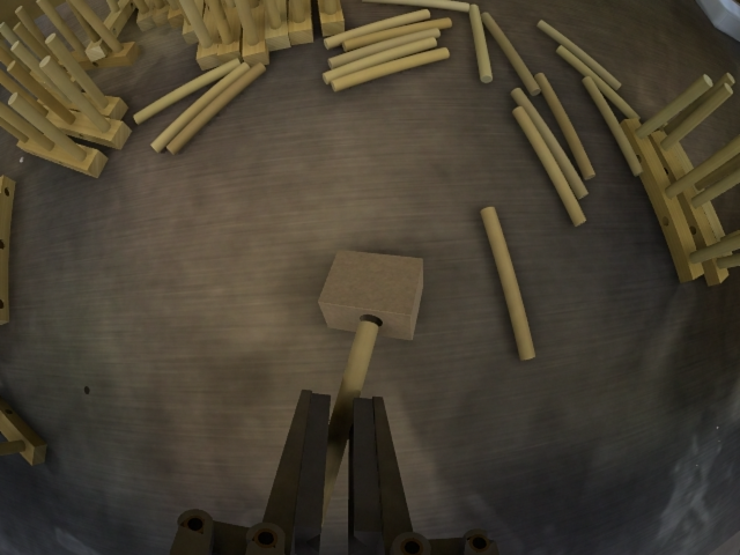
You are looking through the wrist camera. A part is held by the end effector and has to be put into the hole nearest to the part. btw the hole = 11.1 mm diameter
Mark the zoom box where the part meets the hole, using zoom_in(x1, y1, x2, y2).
zoom_in(310, 260, 440, 390)
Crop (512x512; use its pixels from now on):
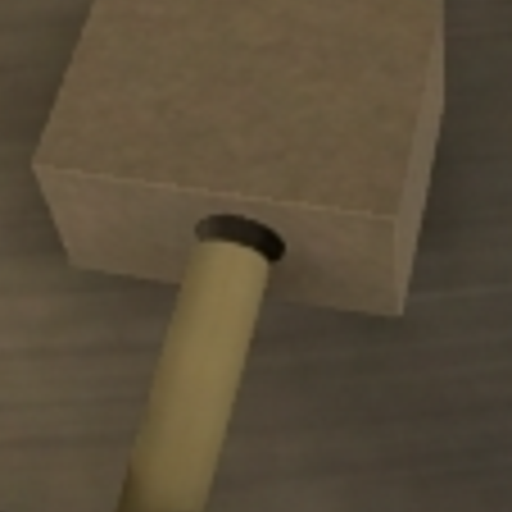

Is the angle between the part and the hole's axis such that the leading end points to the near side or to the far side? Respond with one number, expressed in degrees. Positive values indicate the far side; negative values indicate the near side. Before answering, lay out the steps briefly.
Leading end at [232, 255]
30 mm back along its center line: [162, 499]
If it were straight, that would be at [165, 489]
The difference has a component of 12.1 px to the far side
At about 2.96 px/mm, that's 12.1 / 2.96 = 4.1 mm
Its back end leans asin(4.1 / 30) = 8° that way, so its leading end points to the near side
Final answer: -8

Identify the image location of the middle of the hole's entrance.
[240, 240]

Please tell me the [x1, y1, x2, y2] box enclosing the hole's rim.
[195, 213, 285, 265]

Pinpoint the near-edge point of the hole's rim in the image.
[247, 217]

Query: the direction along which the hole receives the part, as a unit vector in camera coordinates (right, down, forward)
[0.24, -0.77, 0.59]

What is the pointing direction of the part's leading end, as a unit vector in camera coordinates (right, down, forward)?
[0.25, -0.84, 0.47]

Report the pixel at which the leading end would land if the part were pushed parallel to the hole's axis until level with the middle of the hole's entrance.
[239, 229]

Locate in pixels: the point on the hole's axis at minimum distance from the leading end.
[233, 266]
